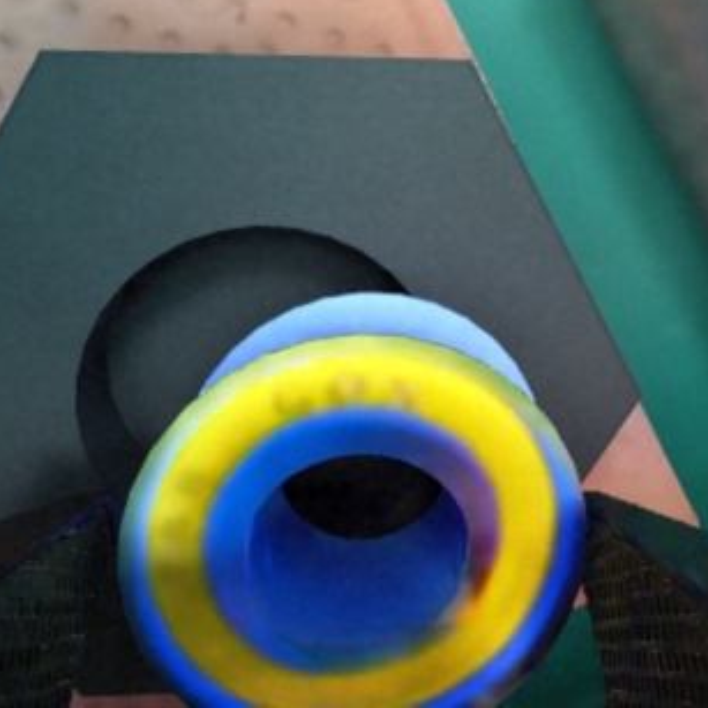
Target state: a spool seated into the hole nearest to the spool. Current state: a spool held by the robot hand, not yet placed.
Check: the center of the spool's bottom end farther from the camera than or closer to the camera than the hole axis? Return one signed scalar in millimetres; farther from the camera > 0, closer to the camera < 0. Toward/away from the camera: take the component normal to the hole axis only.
7
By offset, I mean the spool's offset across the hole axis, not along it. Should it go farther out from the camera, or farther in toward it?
Farther in toward the camera, 7 mm.
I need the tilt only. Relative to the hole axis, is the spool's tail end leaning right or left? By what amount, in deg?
0 degrees
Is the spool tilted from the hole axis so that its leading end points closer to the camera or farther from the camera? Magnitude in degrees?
1 degree farther
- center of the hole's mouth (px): [263, 402]
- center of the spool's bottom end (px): [364, 461]
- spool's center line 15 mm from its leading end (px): [370, 534]
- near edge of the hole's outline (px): [266, 222]
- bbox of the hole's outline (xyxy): [76, 227, 444, 562]
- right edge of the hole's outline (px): [445, 403]
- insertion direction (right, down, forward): [-0.07, -0.20, 0.98]
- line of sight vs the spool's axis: 28 degrees
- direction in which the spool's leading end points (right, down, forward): [-0.07, -0.18, 0.98]
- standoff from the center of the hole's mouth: 2 mm
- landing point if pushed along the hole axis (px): [363, 453]
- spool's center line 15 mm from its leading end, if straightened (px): [371, 536]
